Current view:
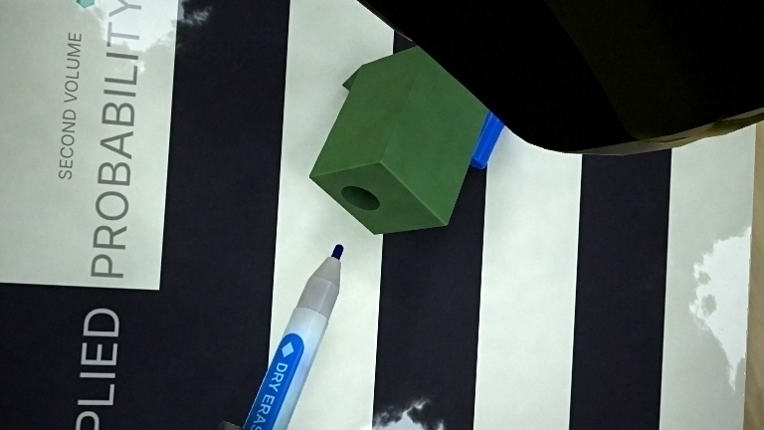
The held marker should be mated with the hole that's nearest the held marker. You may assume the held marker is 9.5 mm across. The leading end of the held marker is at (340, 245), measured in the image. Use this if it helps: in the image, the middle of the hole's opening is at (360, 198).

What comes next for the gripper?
Swing the held marker's tail end 3.9° away from the camera, pivoting on its leading end. Shift the held marker 6.4 mm toward the camera. Then push it straight in.
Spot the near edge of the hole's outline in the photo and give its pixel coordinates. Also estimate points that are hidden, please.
(364, 189)
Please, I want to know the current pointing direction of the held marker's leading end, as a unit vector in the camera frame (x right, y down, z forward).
[0.31, -0.79, 0.52]
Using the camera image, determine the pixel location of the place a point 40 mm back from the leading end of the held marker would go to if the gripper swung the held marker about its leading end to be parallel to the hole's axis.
(280, 383)
